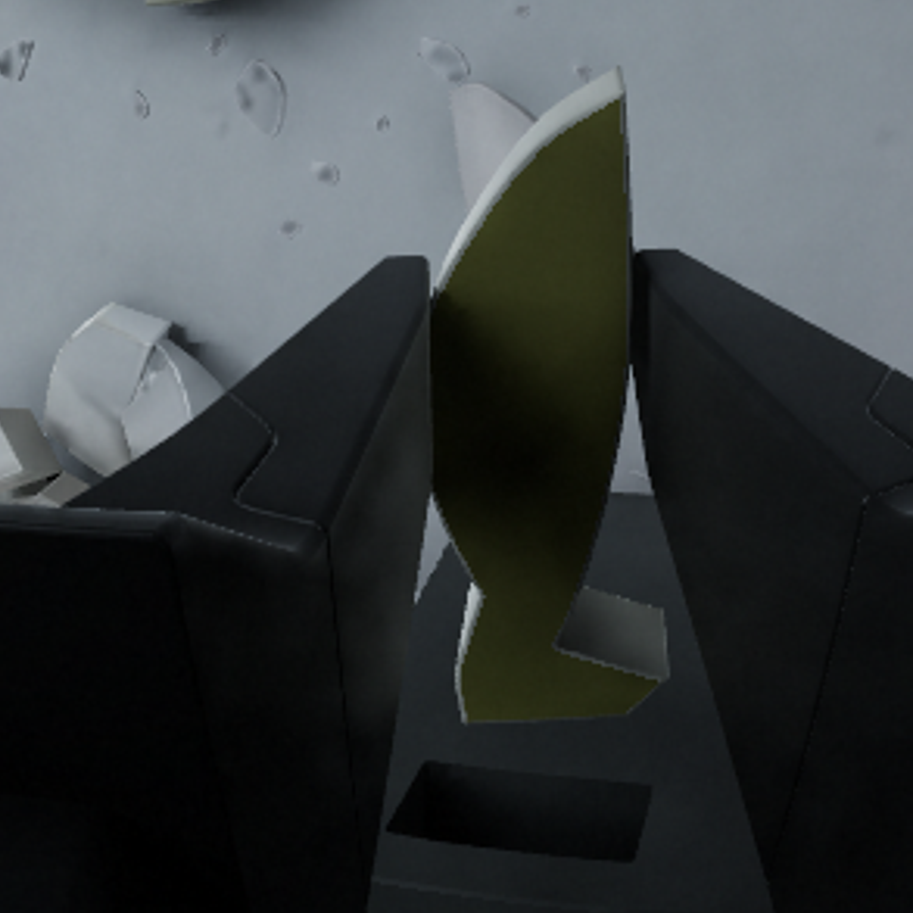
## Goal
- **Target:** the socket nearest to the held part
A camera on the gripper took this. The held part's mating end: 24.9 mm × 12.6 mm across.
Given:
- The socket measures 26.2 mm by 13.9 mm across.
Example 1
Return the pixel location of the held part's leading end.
(547, 690)
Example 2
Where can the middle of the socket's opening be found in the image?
(523, 810)
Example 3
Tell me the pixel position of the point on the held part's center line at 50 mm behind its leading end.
(555, 217)
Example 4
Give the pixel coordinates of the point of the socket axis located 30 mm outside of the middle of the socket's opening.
(532, 569)
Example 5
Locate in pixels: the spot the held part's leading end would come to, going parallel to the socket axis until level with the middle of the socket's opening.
(542, 794)
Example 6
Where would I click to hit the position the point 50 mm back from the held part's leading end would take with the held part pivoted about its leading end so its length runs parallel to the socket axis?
(561, 213)
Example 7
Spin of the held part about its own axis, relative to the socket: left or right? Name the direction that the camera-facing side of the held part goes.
right
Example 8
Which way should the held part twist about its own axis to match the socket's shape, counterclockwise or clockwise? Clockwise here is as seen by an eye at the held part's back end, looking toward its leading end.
clockwise
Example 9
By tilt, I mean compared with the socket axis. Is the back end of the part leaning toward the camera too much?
Yes
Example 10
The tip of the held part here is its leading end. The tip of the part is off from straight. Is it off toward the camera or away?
away
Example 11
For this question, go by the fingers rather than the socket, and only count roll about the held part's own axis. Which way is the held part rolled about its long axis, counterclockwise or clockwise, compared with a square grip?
clockwise
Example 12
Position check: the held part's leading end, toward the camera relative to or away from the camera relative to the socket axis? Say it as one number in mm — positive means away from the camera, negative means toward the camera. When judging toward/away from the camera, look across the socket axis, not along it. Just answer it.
3.0
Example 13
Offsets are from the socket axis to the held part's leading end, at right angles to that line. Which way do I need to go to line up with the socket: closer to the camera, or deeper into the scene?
Closer to the camera.
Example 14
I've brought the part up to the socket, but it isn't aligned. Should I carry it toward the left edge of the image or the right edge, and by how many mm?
The left edge, 1.9 mm
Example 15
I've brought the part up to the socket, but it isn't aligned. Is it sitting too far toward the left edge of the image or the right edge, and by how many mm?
The right edge, 1.9 mm
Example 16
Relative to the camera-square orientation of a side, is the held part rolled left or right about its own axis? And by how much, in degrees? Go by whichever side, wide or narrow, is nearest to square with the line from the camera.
right, 3 deg
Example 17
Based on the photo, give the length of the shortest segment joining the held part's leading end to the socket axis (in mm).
3.5 mm
